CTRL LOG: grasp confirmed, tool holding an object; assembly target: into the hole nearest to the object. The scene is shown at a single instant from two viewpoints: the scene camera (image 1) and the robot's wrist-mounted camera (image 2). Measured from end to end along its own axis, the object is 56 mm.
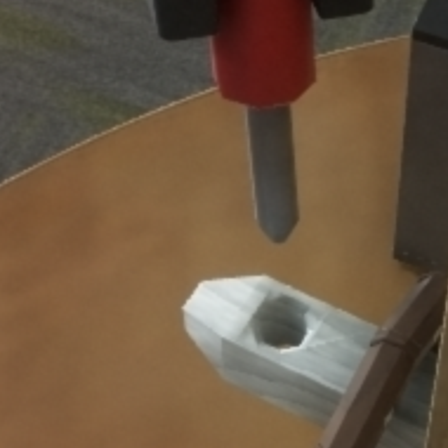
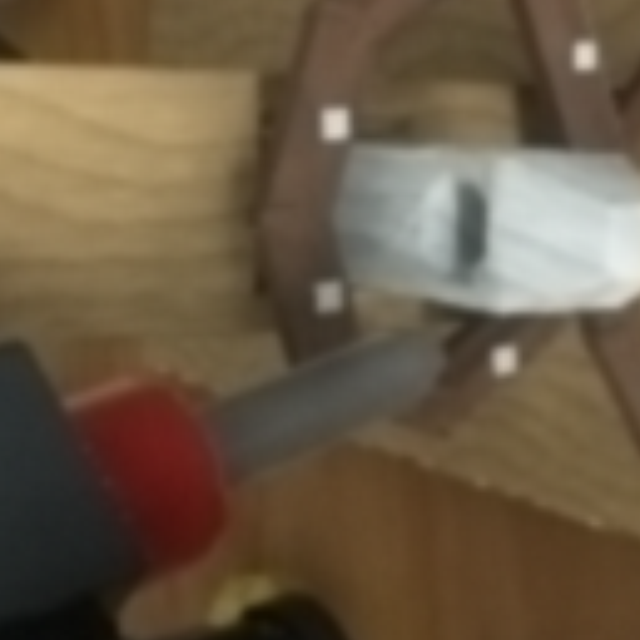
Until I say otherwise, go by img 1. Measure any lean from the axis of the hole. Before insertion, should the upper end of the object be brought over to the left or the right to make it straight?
right
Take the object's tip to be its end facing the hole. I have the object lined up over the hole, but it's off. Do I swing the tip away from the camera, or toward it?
Away from the camera.
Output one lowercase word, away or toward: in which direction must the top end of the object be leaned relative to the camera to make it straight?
toward
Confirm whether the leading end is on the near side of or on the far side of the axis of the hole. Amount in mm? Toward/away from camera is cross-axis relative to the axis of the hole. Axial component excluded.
far side, 11.4 mm
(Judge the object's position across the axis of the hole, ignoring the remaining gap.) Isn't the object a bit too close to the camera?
No
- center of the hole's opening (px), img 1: (283, 324)
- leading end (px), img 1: (279, 239)
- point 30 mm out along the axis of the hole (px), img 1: (280, 201)
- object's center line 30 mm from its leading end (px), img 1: (263, 63)
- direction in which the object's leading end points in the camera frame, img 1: [0.00, 0.74, 0.68]
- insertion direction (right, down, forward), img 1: [-0.07, 0.52, 0.85]
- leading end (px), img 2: (435, 354)
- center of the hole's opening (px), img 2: (454, 226)
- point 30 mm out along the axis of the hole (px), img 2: (128, 231)
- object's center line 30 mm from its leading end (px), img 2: (135, 482)
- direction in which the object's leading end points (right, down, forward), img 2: [0.74, -0.25, 0.63]
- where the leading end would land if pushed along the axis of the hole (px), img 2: (492, 350)
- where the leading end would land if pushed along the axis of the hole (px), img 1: (279, 261)
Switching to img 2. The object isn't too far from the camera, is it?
No, it isn't.
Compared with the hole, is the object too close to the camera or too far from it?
Too close
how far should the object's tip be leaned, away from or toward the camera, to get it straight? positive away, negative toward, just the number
-9°
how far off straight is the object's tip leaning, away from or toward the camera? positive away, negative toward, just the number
+9°
